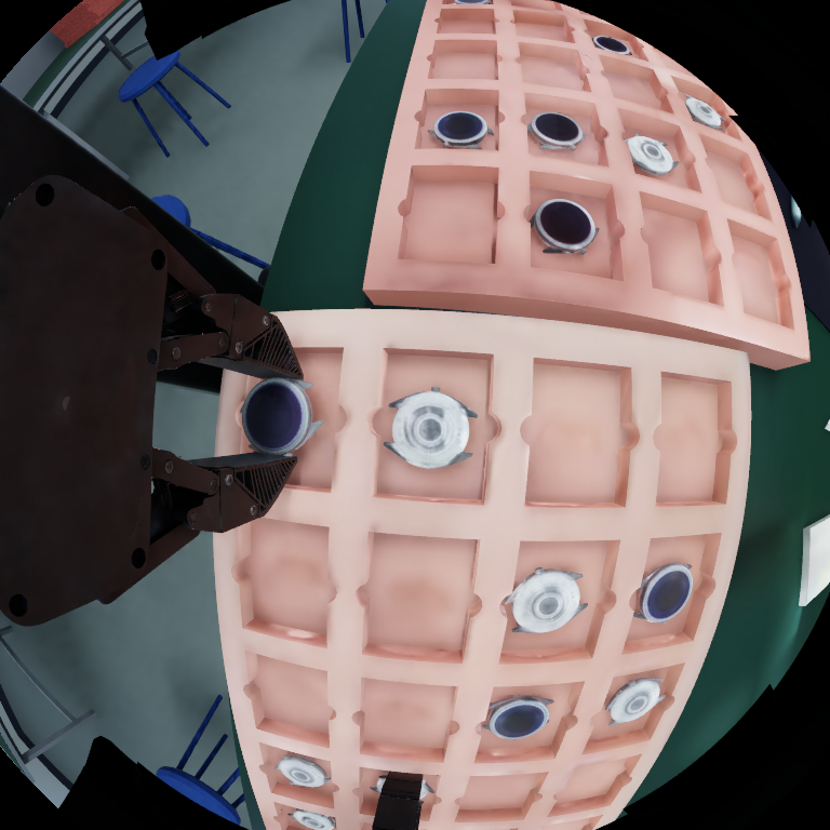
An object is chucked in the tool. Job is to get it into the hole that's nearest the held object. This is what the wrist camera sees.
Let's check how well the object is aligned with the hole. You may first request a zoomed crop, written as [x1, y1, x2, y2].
[110, 320, 390, 600]
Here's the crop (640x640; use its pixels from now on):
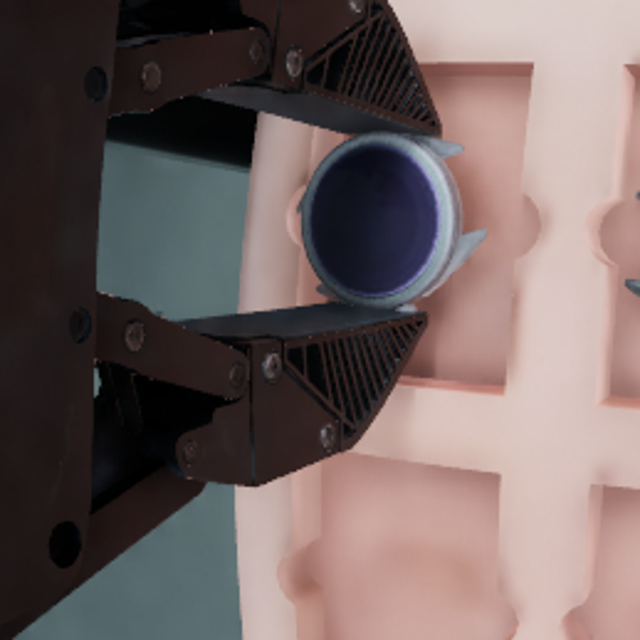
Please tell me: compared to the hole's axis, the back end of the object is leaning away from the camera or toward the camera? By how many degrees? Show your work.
If it were straight, the object would be seen about 27° from end-on
It's seen about 27° from end-on
Its back end leans 27 - 27 = 0°
So: 0 deg
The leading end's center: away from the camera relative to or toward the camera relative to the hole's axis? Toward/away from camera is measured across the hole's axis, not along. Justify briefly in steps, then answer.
Leading end at (390, 221), hole at (404, 223)
Gap along the axis ≈ 1.6 mm
Pushed straight in, it lands at (393, 221)
Its miss has a component of 11.1 px away from the camera
Scale that way ≈ 3.59 px/mm
Offset = 11.1 / 3.59 = 3.1 mm
So: Away
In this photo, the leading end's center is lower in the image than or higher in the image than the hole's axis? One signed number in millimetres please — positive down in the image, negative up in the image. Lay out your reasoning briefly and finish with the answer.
Leading end at (390, 221), hole at (404, 223)
Gap along the axis ≈ 1.6 mm
Pushed straight in, it lands at (393, 221)
Its miss has a component of 0.5 px up in the image
Scale that way ≈ 4.09 px/mm
Offset = 0.5 / 4.09 = 0.1 mm
So: -0.1
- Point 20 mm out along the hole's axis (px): (366, 219)
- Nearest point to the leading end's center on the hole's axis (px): (401, 223)
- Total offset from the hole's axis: 3.1 mm
